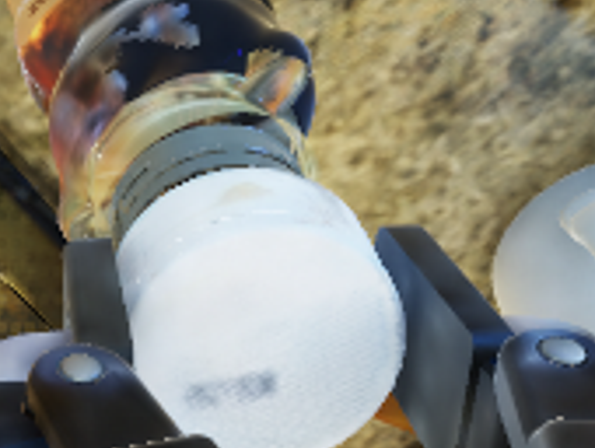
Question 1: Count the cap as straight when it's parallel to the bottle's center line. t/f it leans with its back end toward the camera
true
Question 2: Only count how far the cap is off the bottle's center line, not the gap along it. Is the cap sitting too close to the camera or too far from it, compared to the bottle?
Too close
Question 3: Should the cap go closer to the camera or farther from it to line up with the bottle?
Farther
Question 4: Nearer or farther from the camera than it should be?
nearer
